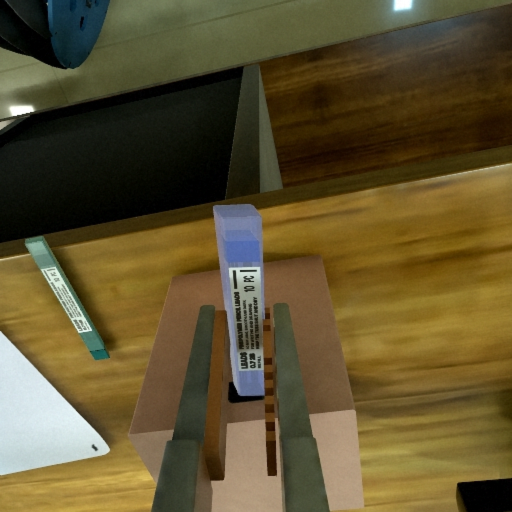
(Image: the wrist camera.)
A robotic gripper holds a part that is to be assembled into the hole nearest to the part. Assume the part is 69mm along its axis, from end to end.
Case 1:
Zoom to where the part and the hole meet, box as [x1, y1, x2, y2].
[180, 280, 330, 430]
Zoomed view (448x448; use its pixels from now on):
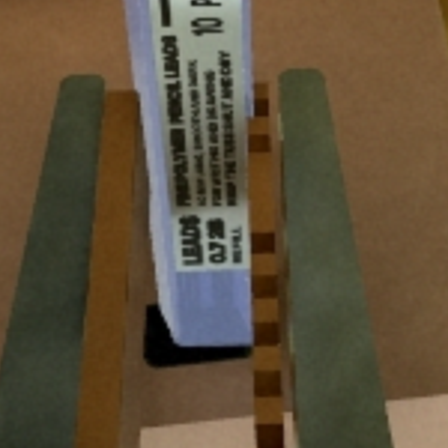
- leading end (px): (209, 324)
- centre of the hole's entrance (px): (190, 331)
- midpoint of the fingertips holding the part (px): (196, 135)
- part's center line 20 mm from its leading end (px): (200, 209)
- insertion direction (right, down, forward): [0.18, 0.81, 0.55]
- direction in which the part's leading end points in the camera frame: [0.03, 0.76, 0.65]
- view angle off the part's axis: 32 degrees
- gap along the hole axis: 4.2 mm
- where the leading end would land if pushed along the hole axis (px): (216, 349)
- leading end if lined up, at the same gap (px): (182, 306)
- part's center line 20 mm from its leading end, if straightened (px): (170, 193)

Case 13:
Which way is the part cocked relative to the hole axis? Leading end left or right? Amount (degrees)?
7 degrees left

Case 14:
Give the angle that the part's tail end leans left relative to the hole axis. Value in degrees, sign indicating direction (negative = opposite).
-7

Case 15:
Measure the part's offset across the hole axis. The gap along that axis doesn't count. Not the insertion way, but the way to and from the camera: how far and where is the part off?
3.5 mm too close to the camera

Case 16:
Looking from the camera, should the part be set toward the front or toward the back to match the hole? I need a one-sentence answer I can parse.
It should be set toward the back.

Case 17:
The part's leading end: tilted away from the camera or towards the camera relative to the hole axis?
away

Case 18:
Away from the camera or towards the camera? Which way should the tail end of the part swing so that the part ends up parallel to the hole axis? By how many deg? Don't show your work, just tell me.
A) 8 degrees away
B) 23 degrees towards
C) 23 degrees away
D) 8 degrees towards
A
